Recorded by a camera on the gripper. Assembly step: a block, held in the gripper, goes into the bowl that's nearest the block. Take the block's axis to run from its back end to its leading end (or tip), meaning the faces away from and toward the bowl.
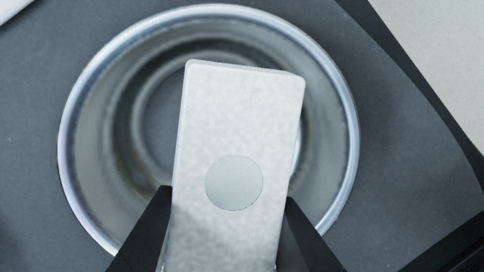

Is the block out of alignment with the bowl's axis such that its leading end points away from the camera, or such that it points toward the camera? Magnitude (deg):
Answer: Away, 5°
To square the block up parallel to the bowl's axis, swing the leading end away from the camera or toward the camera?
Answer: Toward
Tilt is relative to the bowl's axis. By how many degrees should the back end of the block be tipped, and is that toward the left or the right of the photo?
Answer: 3°, toward the left.
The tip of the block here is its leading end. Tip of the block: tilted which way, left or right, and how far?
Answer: 3° to the left
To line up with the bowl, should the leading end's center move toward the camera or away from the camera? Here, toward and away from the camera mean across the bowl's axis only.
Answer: Away
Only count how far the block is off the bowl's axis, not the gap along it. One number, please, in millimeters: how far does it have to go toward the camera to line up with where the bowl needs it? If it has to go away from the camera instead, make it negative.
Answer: -12 mm
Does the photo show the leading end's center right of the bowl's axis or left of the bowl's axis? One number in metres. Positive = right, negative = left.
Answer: 0.004
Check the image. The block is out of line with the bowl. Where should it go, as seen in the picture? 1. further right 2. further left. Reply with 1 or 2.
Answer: 2
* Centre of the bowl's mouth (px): (214, 160)
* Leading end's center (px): (225, 164)
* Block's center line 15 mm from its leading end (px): (230, 177)
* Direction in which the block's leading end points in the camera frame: [-0.14, -0.22, 0.97]
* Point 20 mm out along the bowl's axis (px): (217, 179)
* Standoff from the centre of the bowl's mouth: 0.034 m
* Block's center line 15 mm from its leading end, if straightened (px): (228, 182)
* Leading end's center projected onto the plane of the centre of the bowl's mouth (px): (219, 133)
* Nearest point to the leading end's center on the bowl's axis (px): (219, 195)
